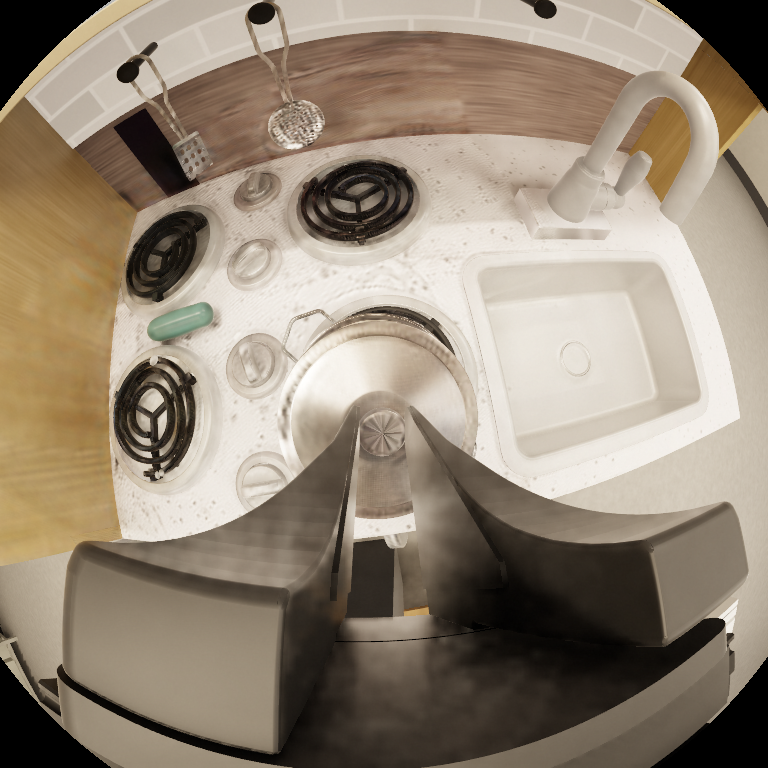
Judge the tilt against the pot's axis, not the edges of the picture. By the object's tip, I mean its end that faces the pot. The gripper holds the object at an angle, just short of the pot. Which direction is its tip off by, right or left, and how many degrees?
Left, 7 degrees
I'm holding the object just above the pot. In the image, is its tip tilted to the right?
No
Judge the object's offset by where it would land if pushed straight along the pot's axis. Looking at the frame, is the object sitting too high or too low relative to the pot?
Too low
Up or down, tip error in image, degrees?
Up 14°
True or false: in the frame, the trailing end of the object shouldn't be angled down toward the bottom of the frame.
True
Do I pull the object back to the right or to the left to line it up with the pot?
left
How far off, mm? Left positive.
-5.3 mm
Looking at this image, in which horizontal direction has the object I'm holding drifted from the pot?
To the right.
